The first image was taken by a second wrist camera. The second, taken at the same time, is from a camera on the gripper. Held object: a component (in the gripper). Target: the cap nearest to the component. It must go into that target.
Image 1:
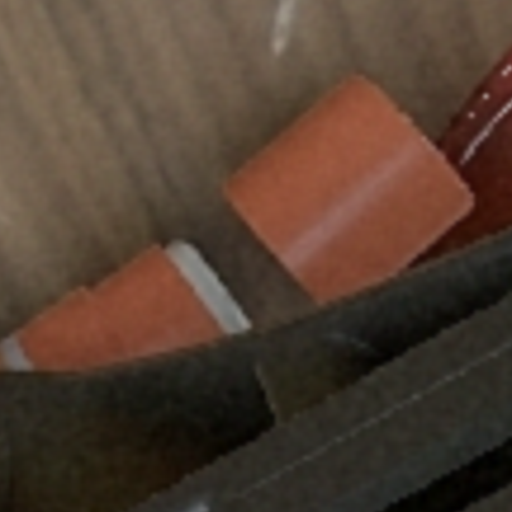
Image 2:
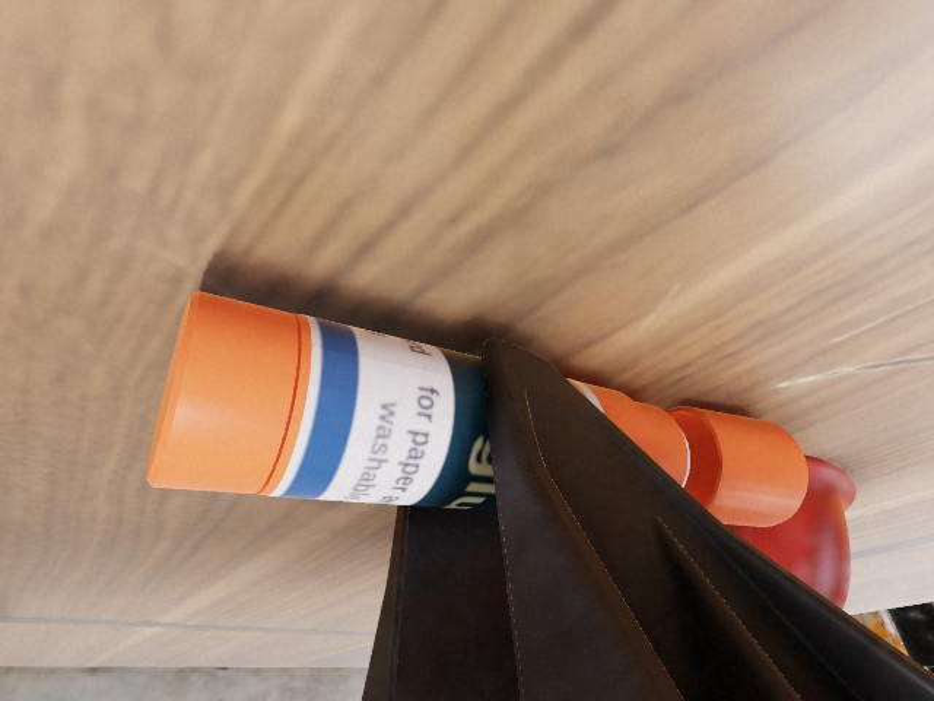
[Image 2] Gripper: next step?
Swing the component's tail end 11° away from the viewer, pivoting on its leading end. Shift the component 2.7 mm away from the viewer. Then push it straight in.
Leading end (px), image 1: (223, 294)
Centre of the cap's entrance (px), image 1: (279, 252)
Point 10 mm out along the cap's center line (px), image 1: (228, 297)
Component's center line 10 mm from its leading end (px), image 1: (167, 335)
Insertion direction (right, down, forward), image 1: [0.75, -0.66, -0.05]
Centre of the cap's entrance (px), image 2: (678, 461)
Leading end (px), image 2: (651, 459)
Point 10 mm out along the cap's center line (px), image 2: (643, 457)
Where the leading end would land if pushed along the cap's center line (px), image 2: (686, 463)
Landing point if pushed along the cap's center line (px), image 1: (275, 249)
